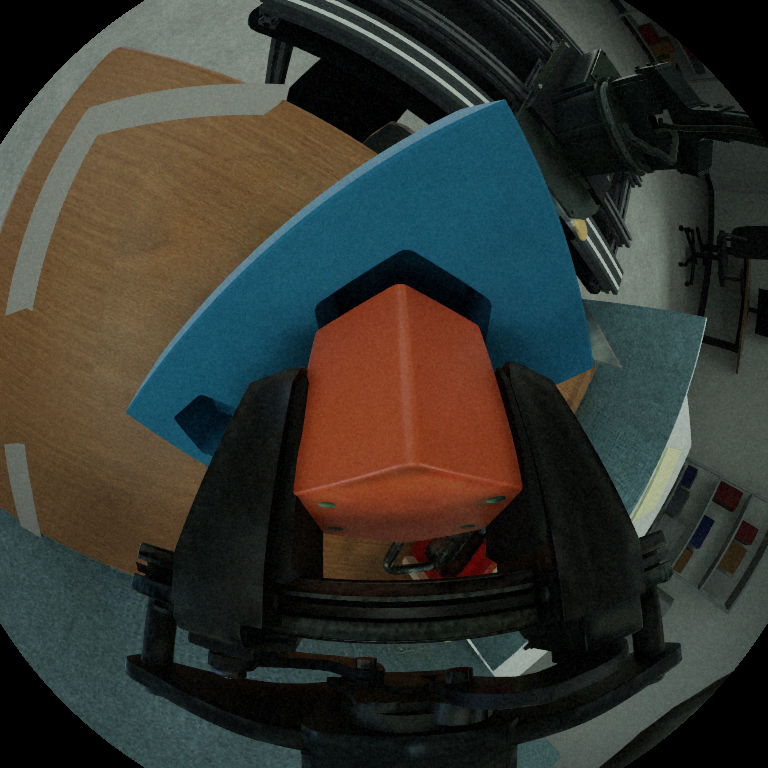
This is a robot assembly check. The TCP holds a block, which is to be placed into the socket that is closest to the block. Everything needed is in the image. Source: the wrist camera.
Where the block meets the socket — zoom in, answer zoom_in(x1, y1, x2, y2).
zoom_in(200, 220, 650, 670)
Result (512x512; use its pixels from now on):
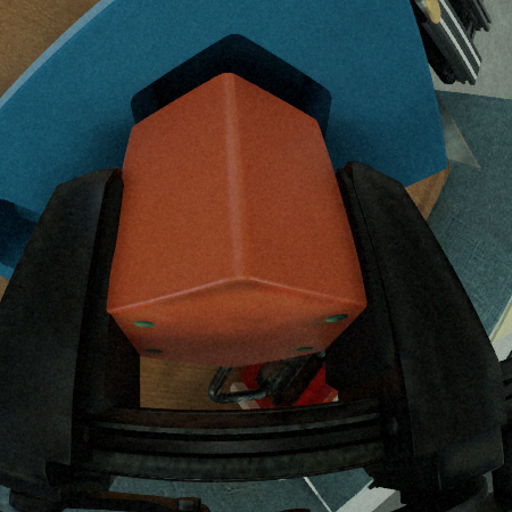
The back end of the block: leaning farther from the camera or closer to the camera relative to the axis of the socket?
farther
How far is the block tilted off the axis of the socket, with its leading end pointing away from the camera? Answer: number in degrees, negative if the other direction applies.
-4
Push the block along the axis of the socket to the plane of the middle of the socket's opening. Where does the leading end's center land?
(227, 154)
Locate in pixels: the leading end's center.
(228, 160)
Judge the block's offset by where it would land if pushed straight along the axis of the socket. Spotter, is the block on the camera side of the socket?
No
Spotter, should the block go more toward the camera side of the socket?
Yes
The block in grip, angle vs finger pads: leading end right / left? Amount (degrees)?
0 degrees
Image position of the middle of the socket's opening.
(235, 138)
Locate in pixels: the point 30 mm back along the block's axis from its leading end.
(234, 288)
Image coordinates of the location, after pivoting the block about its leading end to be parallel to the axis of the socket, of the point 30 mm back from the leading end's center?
(234, 283)
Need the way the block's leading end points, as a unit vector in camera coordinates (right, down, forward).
[0.00, -0.76, 0.65]
